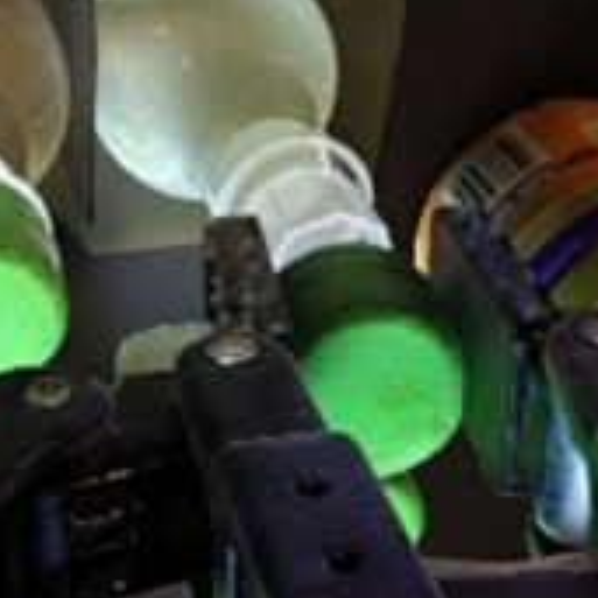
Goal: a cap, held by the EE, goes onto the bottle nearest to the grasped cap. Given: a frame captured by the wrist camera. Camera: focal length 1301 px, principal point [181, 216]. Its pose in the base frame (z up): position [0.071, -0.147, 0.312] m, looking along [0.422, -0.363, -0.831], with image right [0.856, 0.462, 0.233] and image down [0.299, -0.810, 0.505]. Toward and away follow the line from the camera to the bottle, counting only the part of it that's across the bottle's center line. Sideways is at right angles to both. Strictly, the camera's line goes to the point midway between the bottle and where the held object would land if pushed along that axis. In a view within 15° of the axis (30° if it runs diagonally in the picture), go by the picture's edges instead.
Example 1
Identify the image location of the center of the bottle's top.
[330, 272]
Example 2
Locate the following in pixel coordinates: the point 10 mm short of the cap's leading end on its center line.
[358, 366]
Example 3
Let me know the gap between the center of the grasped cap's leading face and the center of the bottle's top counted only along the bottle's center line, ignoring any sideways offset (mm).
16.8
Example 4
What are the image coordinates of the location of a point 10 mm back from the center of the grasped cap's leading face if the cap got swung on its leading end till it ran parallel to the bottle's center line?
[371, 374]
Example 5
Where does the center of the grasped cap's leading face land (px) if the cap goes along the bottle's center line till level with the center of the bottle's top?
[306, 262]
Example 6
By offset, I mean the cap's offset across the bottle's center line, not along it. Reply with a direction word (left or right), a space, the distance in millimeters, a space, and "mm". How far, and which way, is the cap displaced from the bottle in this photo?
left 2.2 mm
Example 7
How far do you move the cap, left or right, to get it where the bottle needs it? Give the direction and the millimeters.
2.2 mm right
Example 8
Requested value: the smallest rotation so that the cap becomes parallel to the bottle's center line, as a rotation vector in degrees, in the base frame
[2, 13, 0]
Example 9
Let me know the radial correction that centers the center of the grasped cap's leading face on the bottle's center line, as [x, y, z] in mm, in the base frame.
[4.5, -0.3, 0.0]
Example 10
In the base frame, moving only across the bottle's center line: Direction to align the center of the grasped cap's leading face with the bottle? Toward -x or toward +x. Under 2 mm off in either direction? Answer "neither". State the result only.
+x
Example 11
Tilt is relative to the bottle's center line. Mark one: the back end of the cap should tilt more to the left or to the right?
right
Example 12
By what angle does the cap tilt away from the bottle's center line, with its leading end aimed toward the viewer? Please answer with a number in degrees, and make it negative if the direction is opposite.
-12
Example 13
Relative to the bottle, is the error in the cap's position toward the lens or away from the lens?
Toward the lens
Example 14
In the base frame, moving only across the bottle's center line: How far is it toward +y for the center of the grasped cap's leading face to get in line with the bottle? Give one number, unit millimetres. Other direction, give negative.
-0.3
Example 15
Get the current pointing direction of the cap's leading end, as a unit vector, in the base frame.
[0.22, -0.04, -0.97]
